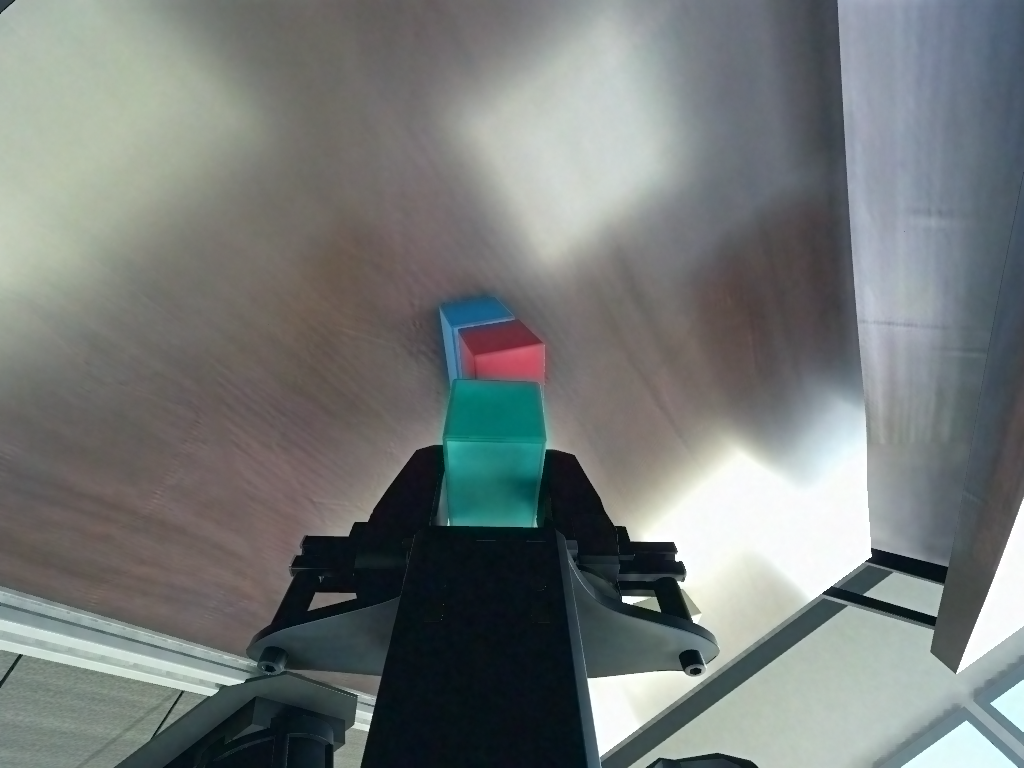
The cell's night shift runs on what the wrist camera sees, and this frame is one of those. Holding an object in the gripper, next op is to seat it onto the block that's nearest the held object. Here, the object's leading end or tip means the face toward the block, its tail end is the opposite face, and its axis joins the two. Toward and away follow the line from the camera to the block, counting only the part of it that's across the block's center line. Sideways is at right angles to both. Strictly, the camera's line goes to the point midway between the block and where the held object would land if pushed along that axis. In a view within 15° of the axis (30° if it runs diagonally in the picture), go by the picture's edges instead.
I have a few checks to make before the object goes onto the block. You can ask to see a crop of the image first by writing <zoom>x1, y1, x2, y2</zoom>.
<zoom>290, 270, 580, 560</zoom>
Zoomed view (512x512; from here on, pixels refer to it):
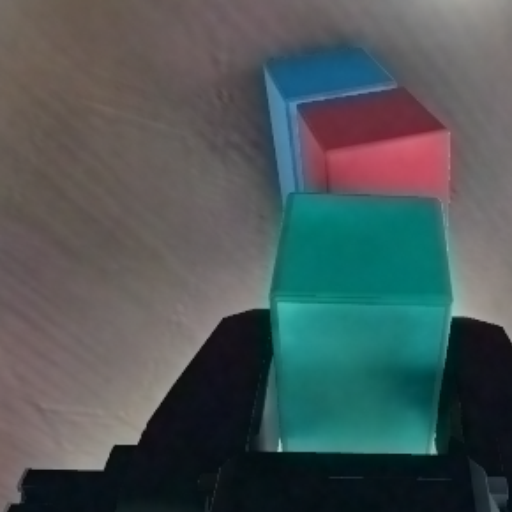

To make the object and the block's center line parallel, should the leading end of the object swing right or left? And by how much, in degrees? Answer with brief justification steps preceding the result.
Leading end at [361, 301]
20 mm back along its center line: [359, 378]
If it were straight, that would be at [393, 362]
The difference has a component of 37.5 px left
At about 5.27 px/mm, that's 37.5 / 5.27 = 7.1 mm
Its tail end leans asin(7.1 / 20) = 21° that way, so its leading end points right
Answer: Left, 21°

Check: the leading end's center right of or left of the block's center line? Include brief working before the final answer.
Leading end at [361, 301], block at [393, 255]
Gap along the axis ≈ 14.6 mm
Pushed straight on, it lands at [342, 264]
Its miss has a component of 49.3 px left
Scale that way ≈ 4.34 px/mm
Offset = 49.3 / 4.34 = 11.4 mm
Answer: Left

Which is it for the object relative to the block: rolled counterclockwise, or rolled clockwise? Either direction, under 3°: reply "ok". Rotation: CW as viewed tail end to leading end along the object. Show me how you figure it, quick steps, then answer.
Across its leading end, its midline runs from [292, 300] to [430, 303]
Matched to the block, that would run from [292, 301] to [430, 301]
So it's rolled about 2° clockwise
Answer: ok

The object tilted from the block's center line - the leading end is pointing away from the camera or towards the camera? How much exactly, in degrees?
Towards, 1°

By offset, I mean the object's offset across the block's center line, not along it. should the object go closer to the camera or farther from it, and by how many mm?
farther from the camera, 5.2 mm

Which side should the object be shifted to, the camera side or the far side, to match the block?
The far side, 5.2 mm.
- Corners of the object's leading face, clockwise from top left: [285, 188], [442, 193], [420, 390], [296, 387]
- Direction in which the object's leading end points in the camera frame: [-0.01, -0.63, 0.78]
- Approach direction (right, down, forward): [-0.33, -0.47, 0.82]
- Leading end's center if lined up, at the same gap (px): [416, 290]
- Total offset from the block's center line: 12.5 mm
